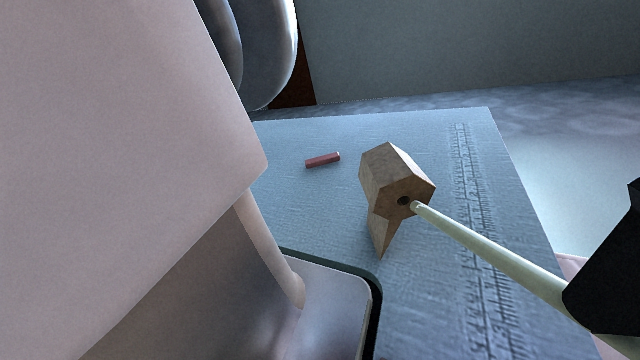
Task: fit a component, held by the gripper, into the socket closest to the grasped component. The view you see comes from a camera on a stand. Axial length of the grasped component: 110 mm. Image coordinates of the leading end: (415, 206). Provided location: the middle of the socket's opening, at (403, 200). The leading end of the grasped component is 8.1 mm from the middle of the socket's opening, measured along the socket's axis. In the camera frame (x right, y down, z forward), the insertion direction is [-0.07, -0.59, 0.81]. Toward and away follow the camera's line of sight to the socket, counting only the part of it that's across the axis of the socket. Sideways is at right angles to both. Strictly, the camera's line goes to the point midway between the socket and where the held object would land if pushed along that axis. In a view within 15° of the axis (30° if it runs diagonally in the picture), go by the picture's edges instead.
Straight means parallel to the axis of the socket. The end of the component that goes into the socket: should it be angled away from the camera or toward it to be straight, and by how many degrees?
Toward the camera, 23°

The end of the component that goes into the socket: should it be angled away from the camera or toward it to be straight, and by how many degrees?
Toward the camera, 23°

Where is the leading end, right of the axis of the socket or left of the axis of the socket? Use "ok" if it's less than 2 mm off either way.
right

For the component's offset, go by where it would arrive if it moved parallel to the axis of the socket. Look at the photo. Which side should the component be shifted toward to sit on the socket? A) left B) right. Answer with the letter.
A

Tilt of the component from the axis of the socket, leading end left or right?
left

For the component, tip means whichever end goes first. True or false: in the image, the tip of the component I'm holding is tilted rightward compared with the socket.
False

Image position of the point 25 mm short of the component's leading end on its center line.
(439, 220)

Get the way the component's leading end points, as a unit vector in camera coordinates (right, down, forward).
[-0.02, -0.17, 0.99]

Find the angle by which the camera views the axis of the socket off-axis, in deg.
49

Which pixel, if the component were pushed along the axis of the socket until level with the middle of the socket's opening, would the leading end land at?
(410, 197)
